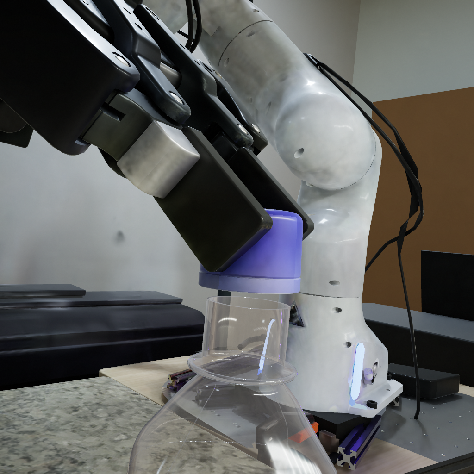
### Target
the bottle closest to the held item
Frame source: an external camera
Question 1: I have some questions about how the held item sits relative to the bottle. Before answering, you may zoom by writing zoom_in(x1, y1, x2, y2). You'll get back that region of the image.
zoom_in(160, 190, 320, 350)
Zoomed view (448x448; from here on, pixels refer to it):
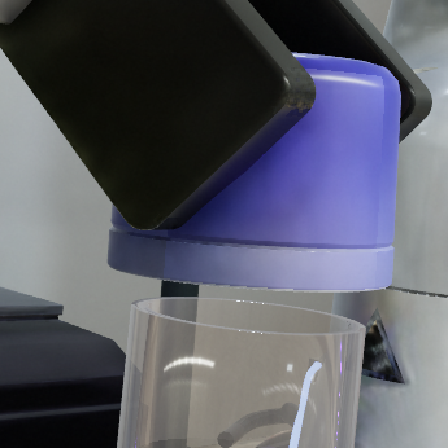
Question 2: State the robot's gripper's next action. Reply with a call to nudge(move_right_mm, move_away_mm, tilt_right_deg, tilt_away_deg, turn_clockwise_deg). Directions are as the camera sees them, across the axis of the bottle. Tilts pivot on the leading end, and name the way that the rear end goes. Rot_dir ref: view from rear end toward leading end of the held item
nudge(0.4, -0.8, 2, -1, 0)
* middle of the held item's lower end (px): [248, 274]
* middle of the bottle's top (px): [248, 315]
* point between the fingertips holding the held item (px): [303, 168]
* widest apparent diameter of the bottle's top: 237 px
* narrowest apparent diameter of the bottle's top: 32 px
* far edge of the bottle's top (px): [249, 300]
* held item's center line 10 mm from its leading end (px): [255, 182]
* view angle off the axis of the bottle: 82.3°
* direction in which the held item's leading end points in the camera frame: [-0.07, 1.00, -0.01]
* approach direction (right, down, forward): [-0.10, 1.00, 0.00]
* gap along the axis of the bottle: 4 mm
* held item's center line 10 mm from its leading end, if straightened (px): [258, 182]
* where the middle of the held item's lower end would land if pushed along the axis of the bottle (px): [245, 313]
